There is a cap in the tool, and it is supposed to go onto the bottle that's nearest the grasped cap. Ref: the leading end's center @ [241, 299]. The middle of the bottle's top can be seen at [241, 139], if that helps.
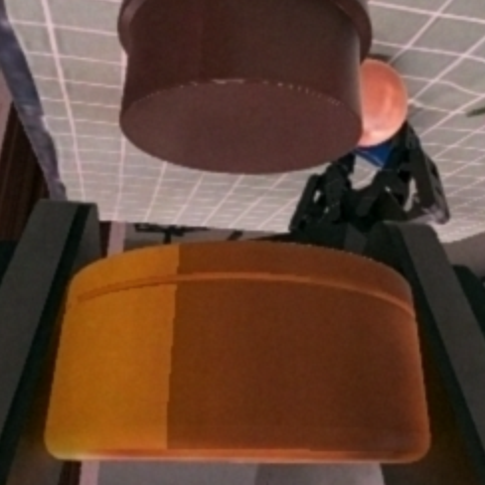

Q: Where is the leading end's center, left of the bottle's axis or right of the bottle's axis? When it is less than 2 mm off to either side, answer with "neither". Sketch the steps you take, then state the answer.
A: Leading end at [241, 299], bottle at [241, 139]
Gap along the axis ≈ 22.5 mm
Pushed straight on, it lands at [245, 129]
Its miss has a component of 3.6 px right
Scale that way ≈ 7.12 px/mm
Offset = 3.6 / 7.12 = 0.5 mm
Answer: neither
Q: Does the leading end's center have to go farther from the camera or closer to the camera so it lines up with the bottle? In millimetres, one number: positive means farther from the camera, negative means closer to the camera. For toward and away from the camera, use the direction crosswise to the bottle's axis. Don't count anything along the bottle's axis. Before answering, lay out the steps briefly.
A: Leading end at [241, 299], bottle at [241, 139]
Gap along the axis ≈ 22.5 mm
Pushed straight on, it lands at [245, 129]
Its miss has a component of 9.9 px closer to the camera
Scale that way ≈ 2.77 px/mm
Offset = 9.9 / 2.77 = 3.6 mm
Answer: 3.6
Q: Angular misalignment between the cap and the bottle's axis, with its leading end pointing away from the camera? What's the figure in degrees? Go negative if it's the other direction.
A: 10
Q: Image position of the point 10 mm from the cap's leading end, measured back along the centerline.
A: [239, 391]
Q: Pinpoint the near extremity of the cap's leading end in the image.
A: [243, 239]
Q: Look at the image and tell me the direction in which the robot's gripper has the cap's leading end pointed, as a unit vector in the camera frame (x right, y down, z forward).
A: [0.01, -0.85, 0.53]
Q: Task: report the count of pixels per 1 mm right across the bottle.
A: 7.0
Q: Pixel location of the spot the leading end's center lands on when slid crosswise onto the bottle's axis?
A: [236, 302]
